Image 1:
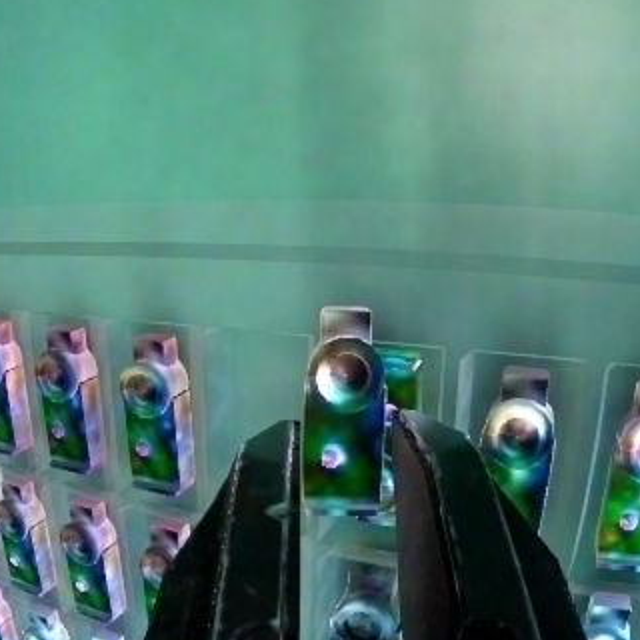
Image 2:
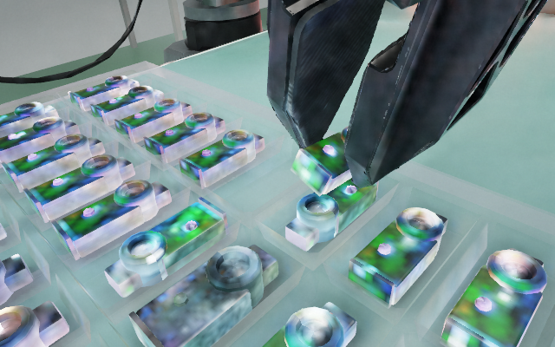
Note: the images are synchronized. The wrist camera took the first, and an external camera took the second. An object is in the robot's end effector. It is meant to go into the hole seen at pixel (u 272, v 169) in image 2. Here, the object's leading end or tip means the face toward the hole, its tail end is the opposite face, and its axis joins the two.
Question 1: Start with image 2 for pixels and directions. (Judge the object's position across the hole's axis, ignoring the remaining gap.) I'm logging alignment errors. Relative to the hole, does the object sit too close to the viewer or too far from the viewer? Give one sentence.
It sits too close to the viewer.
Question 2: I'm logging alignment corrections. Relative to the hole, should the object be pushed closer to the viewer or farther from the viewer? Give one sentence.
It should be pushed farther from the viewer.
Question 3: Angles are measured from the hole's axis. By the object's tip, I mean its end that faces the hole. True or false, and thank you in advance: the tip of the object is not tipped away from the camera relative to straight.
False
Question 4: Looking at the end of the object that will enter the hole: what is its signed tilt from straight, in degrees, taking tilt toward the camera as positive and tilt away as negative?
-8°
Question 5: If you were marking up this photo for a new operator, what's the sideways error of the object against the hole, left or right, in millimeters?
Right, 21 mm
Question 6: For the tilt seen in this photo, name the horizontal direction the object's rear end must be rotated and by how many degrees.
Left, 20°
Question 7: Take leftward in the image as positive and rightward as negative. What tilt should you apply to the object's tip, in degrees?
-20°
